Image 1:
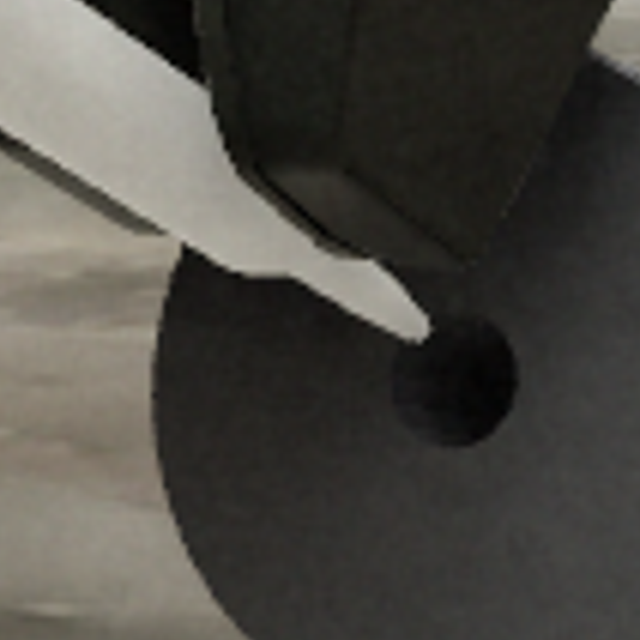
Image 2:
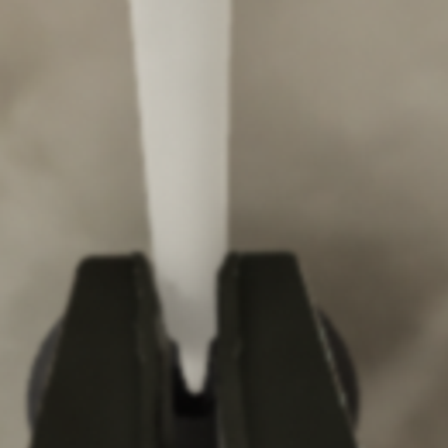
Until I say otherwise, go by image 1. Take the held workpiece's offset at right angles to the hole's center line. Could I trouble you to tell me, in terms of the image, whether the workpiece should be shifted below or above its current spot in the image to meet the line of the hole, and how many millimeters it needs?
Below, 1.6 mm
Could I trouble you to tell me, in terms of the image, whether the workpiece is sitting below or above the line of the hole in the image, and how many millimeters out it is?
Above, 1.6 mm
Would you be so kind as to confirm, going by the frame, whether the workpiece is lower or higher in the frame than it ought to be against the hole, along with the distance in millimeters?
Higher, 1.6 mm
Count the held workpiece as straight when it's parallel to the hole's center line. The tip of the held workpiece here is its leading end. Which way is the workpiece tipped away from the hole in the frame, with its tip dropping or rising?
dropping
